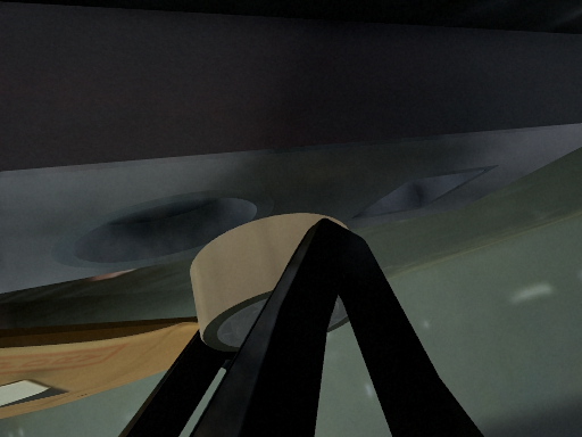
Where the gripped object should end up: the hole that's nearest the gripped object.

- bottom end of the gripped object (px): (272, 257)
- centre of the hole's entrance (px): (169, 233)
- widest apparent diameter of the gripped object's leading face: 165 px
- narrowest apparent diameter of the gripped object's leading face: 73 px
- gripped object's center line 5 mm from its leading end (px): (276, 275)
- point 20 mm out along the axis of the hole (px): (189, 316)
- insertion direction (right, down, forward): [-0.28, -0.93, 0.23]
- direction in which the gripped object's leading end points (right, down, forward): [-0.24, -0.84, 0.49]
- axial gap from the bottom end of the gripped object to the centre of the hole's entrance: 10.3 mm
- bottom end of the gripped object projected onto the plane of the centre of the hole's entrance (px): (261, 220)
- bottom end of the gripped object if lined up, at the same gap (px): (179, 274)

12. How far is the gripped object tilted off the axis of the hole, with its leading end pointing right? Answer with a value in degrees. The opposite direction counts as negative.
2.7

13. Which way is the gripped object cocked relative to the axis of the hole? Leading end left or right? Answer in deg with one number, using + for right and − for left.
2.7

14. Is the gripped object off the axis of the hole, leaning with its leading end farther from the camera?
yes

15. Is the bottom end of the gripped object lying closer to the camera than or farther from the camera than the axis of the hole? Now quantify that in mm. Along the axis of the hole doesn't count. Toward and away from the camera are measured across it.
farther, 11.0 mm
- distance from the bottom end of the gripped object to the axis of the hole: 25.1 mm
